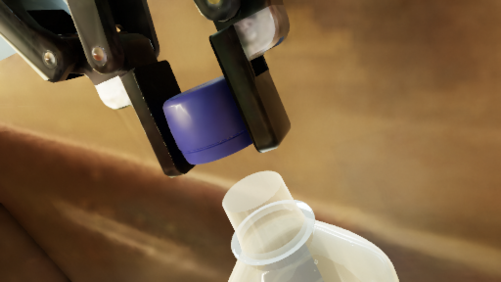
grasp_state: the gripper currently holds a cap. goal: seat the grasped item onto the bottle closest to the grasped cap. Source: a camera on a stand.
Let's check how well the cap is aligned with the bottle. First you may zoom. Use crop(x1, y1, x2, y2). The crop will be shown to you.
crop(150, 70, 360, 280)
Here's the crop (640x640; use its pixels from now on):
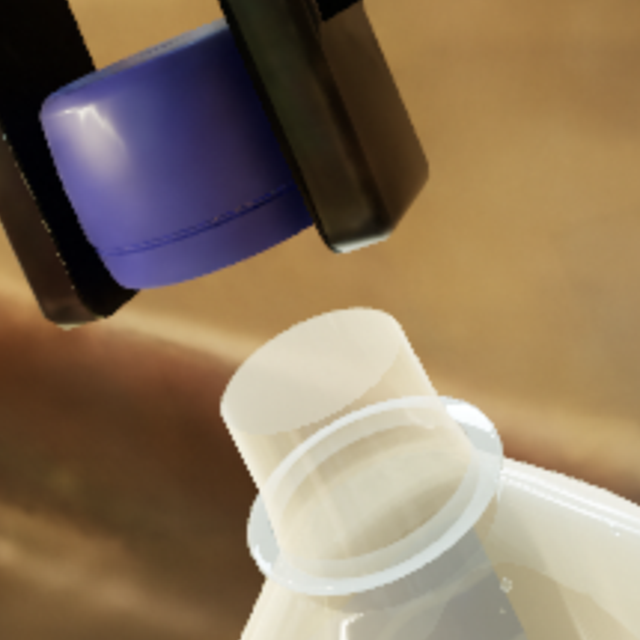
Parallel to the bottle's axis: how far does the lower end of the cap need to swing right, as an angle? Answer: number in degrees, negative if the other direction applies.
4
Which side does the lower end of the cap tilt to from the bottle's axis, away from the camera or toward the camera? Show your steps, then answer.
If it were straight, the cap would be seen about 69° from end-on
It's seen about 78° from end-on
Its upper end leans 78 - 69 = 9° away from the camera, so its lower end points toward the camera
=> toward
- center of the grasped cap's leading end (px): [237, 231]
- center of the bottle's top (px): [309, 367]
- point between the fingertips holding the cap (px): [243, 261]
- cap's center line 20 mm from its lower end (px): [164, 65]
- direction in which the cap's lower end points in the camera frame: [0.38, 0.90, 0.22]
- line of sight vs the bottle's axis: 61°
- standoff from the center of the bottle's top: 18.5 mm
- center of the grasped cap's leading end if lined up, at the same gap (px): [240, 235]
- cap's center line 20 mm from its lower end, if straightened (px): [155, 74]
